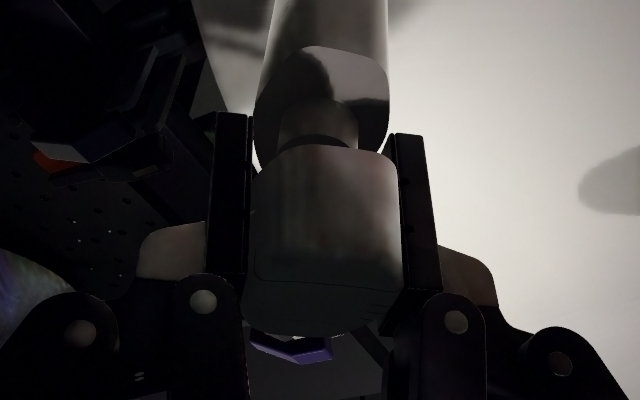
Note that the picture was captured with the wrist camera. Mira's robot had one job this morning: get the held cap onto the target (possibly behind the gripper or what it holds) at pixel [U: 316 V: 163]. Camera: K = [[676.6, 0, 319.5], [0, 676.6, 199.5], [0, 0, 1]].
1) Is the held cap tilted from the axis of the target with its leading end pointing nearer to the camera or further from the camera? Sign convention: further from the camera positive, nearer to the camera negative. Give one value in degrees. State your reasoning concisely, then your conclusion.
If it were straight, the held cap would be seen about 51° from end-on
It's seen about 62° from end-on
Its back end leans 62 - 51 = 11° further from the camera, so its leading end points nearer to the camera
=> -11
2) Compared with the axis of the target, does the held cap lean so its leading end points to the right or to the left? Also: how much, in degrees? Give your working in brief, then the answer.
Leading end at (317,205)
20 mm back along its center line: (317,297)
If it were straight, that would be at (311,289)
The difference has a component of 5.9 px to the right
At about 5.31 px/mm, that's 5.9 / 5.31 = 1.1 mm
Its back end leans asin(1.1 / 20) = 3° that way, so its leading end points to the left
=> 3 deg left
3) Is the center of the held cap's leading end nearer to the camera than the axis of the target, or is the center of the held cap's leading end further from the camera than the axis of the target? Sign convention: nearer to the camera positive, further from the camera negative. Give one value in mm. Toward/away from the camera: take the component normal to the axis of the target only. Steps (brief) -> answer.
Leading end at (317,205), target at (316,163)
Gap along the axis ≈ 14.1 mm
Pushed straight on, it lands at (320,155)
Its miss has a component of 8.7 px nearer to the camera
Scale that way ≈ 3.09 px/mm
Offset = 8.7 / 3.09 = 2.8 mm
=> 2.8
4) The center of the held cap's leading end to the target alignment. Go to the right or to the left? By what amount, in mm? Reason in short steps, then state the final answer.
Leading end at (317,205), target at (316,163)
Gap along the axis ≈ 14.1 mm
Pushed straight on, it lands at (320,155)
Its miss has a component of 3.5 px to the right
Scale that way ≈ 4.56 px/mm
Offset = 3.5 / 4.56 = 0.8 mm
=> 0.8 mm left
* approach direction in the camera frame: [0.05, -0.77, 0.63]
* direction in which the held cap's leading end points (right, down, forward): [0.00, -0.88, 0.48]
